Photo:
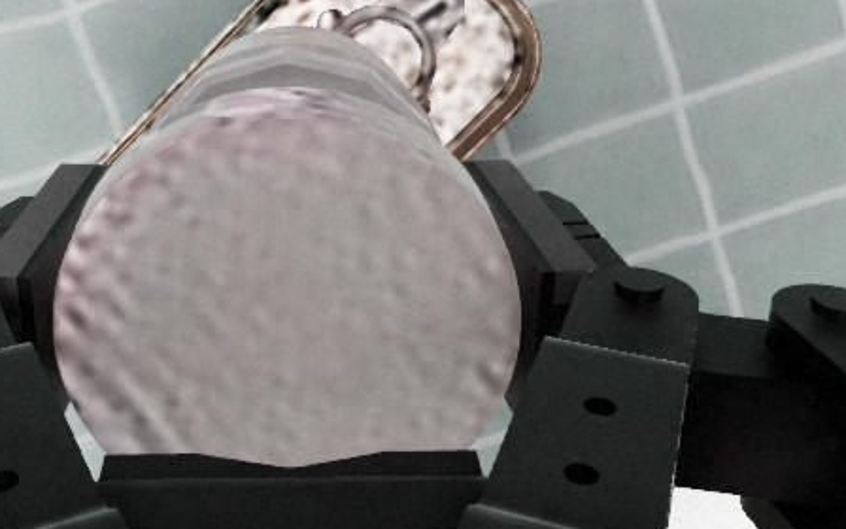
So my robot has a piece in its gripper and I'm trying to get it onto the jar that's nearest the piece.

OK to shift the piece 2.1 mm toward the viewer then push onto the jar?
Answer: Not yet. Swing the piece's tail end 2° to the left and 8° toward the viewer, pivoting on its leading end. Then make that move, and guide it straight on.
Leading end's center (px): [286, 294]
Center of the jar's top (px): [291, 216]
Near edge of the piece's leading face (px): [301, 86]
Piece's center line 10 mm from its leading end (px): [287, 335]
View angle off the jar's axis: 16°
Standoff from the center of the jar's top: 27.5 mm
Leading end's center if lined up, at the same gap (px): [287, 277]
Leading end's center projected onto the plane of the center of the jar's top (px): [290, 230]
